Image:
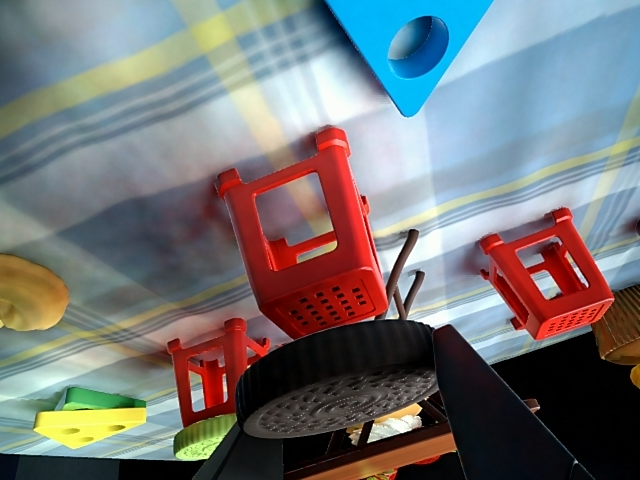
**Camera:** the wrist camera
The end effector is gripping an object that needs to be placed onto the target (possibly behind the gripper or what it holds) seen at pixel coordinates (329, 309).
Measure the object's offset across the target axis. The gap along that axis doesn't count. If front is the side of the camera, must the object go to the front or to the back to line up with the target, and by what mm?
To the back, 3.1 mm.
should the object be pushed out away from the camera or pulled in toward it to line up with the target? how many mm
pushed out away from the camera, 3.1 mm
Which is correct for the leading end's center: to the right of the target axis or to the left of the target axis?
left
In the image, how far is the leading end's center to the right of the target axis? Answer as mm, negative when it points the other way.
-1.1
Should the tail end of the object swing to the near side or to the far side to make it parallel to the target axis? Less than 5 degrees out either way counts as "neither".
neither
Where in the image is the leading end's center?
(339, 366)
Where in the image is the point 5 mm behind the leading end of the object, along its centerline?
(345, 389)
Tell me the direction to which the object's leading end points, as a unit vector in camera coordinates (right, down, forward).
[-0.22, -0.78, 0.59]
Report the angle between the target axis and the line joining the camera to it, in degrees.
64.9 degrees
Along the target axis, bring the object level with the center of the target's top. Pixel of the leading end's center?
(323, 305)
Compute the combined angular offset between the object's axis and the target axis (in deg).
0.8 degrees
